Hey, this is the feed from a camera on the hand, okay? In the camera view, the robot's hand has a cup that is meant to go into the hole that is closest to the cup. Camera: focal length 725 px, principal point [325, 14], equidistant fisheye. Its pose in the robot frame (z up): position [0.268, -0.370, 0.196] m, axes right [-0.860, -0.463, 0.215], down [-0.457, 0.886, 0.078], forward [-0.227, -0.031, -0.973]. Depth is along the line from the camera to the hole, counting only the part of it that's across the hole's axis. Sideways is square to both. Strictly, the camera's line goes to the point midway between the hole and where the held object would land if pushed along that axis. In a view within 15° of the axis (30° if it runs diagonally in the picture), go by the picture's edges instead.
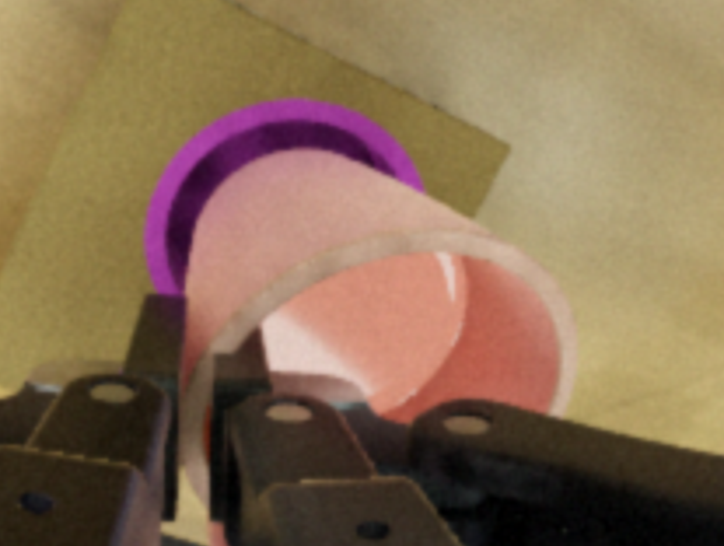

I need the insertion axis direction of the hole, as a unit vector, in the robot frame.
[0.00, 0.00, -1.00]
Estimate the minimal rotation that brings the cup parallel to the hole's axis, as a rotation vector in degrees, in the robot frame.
[1, 3, 0]
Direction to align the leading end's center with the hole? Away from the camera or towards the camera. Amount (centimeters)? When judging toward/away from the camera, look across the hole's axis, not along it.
Away, 0.02 cm
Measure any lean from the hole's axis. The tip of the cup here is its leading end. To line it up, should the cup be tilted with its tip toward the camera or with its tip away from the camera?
Tilt it 3° with its tip away from the camera.
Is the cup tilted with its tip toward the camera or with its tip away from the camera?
It's tilted 3° with its tip toward the camera.
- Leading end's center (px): [295, 245]
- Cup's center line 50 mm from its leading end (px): [363, 364]
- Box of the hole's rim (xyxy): [166, 120, 410, 347]
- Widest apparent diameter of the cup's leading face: 205 px
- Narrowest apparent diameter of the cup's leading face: 181 px
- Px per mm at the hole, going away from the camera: 3.9
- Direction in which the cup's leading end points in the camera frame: [-0.26, -0.11, 0.96]
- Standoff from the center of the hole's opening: 0.37 cm
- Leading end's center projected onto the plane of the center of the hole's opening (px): [293, 239]
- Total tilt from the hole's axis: 3 degrees
